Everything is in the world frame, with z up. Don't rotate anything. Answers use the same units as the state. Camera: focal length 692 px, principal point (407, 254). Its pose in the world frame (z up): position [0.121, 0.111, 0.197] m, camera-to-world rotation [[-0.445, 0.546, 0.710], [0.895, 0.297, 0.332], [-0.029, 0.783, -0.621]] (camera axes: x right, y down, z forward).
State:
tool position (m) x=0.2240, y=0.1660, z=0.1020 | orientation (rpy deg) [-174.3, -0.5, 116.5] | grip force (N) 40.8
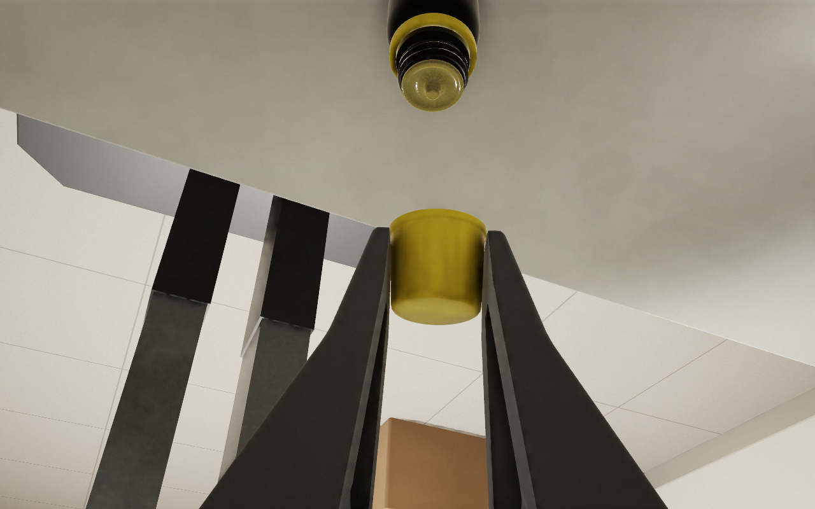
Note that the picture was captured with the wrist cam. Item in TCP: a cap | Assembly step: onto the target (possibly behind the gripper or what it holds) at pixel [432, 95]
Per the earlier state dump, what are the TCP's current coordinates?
x=0.2240, y=0.1660, z=0.1020

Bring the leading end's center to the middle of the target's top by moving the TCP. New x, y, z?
x=0.2175, y=0.1609, z=0.0650
